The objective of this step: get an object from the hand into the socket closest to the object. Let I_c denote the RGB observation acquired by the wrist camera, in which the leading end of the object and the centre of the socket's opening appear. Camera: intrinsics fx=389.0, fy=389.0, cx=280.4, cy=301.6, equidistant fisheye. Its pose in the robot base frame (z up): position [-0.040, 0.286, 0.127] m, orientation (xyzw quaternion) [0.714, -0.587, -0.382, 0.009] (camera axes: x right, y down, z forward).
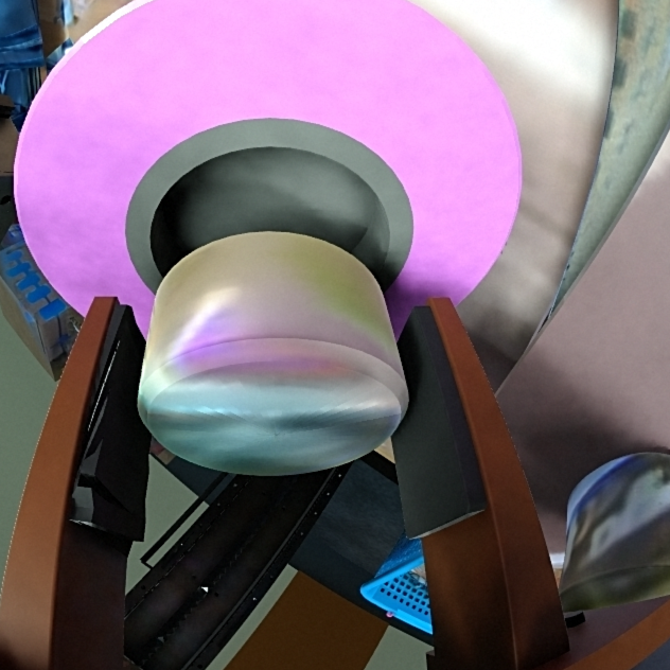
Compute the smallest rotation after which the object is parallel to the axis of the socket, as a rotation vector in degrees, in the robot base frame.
[1, -6, -4]
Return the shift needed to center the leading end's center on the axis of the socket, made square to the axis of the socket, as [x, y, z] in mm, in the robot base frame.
[8.3, -2.0, 2.1]
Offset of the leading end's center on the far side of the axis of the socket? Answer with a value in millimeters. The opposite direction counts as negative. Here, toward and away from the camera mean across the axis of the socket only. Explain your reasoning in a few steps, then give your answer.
Leading end at (270,330), socket at (271,255)
Gap along the axis ≈ 12.3 mm
Pushed straight in, it lands at (268,283)
Its miss has a component of 27.5 px to the far side
Scale that way ≈ 3.14 px/mm
Offset = 27.5 / 3.14 = 8.8 mm
Final answer: 8.8
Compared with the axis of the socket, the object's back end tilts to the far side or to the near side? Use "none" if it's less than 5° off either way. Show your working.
If it were straight, the object would be seen about 57° from end-on
It's seen about 50° from end-on
Its back end leans 57 - 50 = 7° to the near side, so its leading end points to the far side
Final answer: near side
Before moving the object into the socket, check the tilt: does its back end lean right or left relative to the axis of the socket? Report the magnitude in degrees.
0°
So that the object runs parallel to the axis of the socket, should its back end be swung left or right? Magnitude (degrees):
0°
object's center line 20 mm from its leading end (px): (273,420)
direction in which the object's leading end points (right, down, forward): [-0.04, -0.72, 0.69]
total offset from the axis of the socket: 8.8 mm
